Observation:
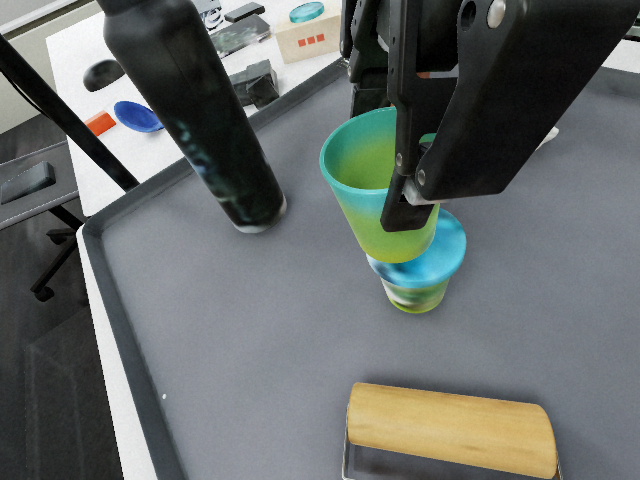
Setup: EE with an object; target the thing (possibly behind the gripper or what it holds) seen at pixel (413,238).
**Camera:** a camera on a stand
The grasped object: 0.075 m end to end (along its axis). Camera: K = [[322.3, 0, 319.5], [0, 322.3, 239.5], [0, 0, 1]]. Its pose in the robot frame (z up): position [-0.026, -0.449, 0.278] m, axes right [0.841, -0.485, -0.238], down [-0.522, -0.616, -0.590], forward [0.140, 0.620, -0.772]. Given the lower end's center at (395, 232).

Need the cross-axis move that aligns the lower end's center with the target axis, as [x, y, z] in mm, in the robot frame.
[14.4, -0.8, 0.0]
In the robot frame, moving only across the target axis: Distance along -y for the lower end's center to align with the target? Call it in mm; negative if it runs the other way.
0.8
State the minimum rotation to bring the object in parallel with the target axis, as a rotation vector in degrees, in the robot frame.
[0, 2, 0]
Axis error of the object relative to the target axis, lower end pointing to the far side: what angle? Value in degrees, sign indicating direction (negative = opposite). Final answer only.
1
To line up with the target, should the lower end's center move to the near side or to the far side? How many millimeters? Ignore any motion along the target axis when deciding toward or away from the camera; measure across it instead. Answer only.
Far side, 7.9 mm
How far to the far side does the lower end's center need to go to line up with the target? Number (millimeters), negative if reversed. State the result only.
7.9
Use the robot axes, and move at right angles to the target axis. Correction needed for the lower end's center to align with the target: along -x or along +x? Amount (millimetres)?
+x, 14.4 mm
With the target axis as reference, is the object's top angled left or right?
Left
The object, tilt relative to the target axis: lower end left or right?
Right
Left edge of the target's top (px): (364, 240)
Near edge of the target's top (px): (416, 281)
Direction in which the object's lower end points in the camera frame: [0.27, 0.57, 0.77]
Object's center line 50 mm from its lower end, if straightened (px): (390, 179)
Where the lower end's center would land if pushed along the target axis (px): (396, 247)
